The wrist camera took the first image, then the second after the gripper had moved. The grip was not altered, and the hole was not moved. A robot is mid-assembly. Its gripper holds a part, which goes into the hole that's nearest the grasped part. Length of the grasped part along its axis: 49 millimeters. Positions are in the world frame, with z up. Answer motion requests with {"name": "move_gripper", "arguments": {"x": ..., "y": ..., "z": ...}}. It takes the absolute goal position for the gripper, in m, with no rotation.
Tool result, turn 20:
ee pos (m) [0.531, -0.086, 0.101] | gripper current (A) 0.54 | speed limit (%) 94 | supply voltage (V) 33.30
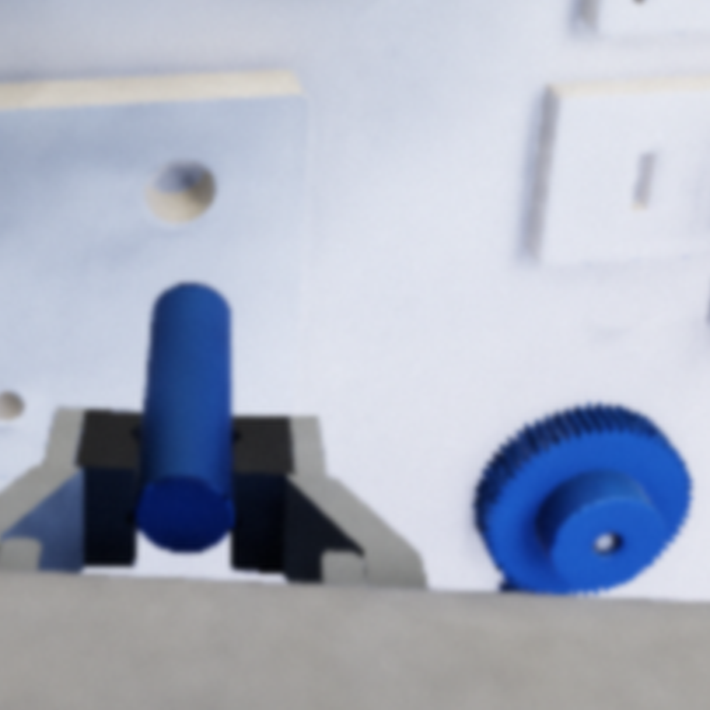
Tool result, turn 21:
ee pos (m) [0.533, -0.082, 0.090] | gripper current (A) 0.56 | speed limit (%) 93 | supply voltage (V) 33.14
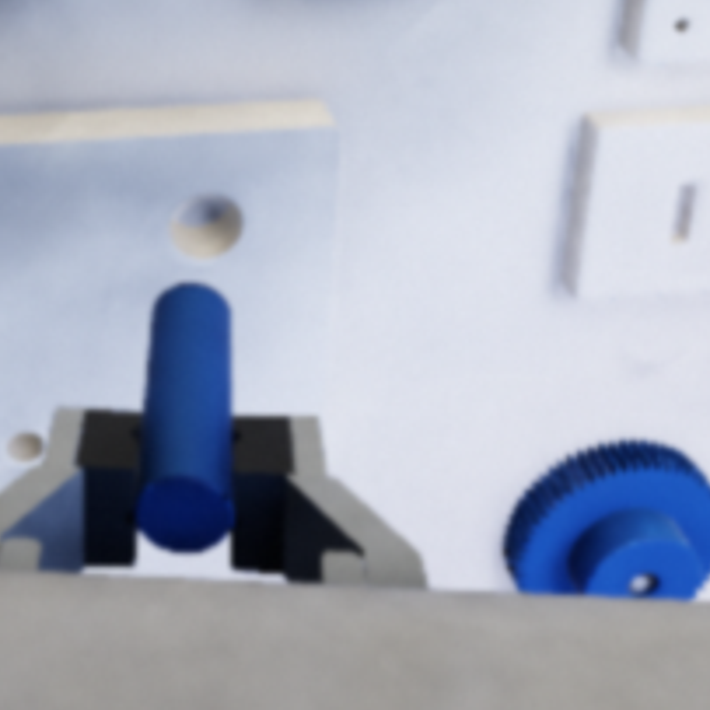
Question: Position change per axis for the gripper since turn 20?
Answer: [0.002, 0.004, -0.011]
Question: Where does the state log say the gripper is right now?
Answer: [0.533, -0.082, 0.090]
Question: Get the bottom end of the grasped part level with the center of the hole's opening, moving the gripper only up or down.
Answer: {"name": "move_gripper", "arguments": {"x": 0.533, "y": -0.082, "z": 0.050}}
